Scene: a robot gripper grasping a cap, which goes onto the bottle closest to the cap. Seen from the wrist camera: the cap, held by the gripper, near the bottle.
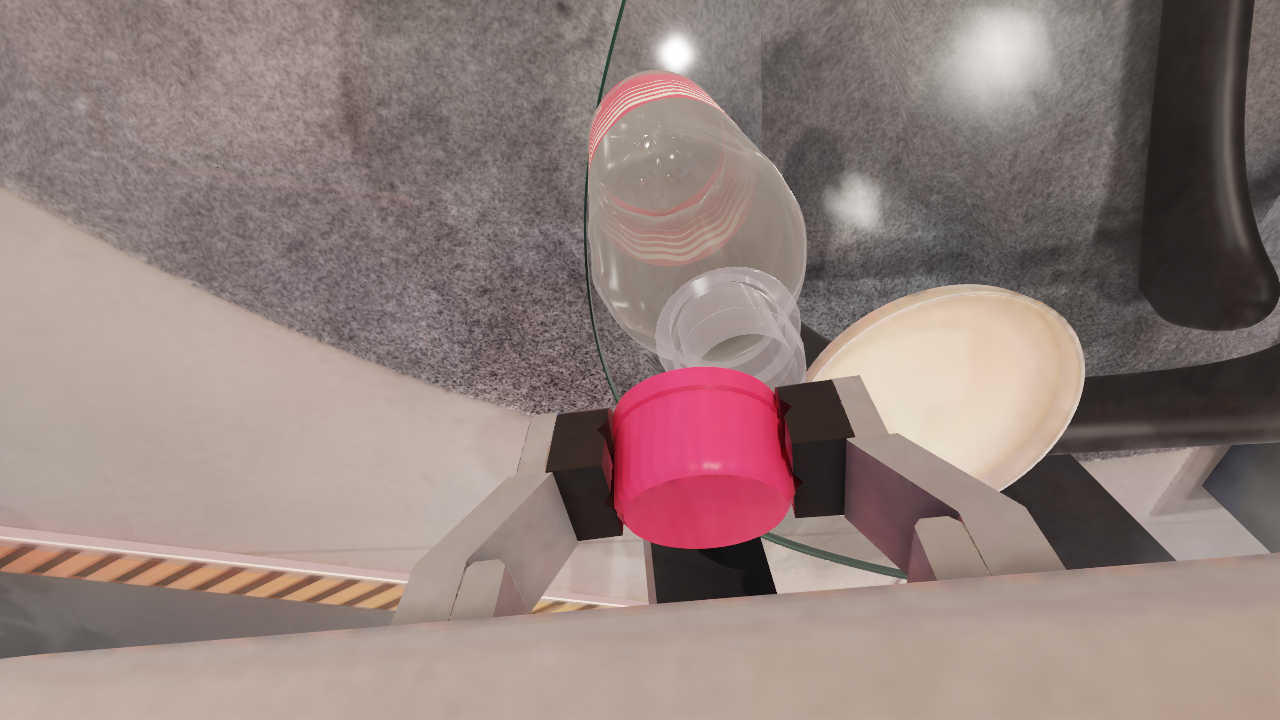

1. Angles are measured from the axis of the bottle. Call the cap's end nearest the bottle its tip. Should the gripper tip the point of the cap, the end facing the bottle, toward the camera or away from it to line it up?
Away from it

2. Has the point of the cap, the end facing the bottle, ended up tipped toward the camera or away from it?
Toward the camera

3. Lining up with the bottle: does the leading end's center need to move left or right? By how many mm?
Right, 11.3 mm

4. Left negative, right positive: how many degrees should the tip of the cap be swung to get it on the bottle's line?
-7°

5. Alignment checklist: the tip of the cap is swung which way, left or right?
right

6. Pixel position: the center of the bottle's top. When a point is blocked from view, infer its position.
(744, 380)

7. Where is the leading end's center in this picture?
(695, 419)

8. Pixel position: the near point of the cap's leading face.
(673, 369)

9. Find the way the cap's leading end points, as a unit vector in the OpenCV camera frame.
[-0.02, -0.76, 0.65]

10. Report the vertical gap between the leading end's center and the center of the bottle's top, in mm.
10.0 mm

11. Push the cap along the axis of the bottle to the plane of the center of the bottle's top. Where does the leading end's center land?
(688, 388)
